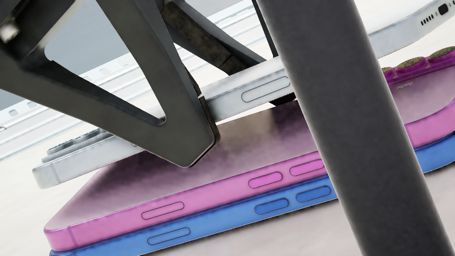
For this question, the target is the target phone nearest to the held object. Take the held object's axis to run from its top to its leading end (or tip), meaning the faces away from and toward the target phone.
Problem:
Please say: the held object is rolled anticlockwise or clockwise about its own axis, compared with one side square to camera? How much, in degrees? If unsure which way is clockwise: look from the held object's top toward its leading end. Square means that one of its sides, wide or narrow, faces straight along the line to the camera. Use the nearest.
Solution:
28° clockwise
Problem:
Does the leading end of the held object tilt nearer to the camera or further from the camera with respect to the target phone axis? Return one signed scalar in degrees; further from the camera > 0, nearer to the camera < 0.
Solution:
-8
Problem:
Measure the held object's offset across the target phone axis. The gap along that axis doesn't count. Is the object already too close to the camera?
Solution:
No
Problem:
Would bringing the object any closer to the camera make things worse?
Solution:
No
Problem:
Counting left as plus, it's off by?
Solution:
-2.6 mm
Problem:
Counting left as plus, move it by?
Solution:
2.6 mm
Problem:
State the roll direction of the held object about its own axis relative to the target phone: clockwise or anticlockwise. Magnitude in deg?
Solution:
6° clockwise
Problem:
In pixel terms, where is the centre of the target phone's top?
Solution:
(259, 137)
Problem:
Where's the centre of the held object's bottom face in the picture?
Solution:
(251, 99)
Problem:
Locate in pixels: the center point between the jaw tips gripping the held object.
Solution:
(253, 122)
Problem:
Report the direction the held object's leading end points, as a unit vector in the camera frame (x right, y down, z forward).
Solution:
[0.40, 0.91, 0.08]
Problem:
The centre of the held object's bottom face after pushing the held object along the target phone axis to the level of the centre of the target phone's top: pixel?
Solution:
(265, 131)
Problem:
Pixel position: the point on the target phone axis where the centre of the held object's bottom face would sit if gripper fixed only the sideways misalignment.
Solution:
(245, 105)
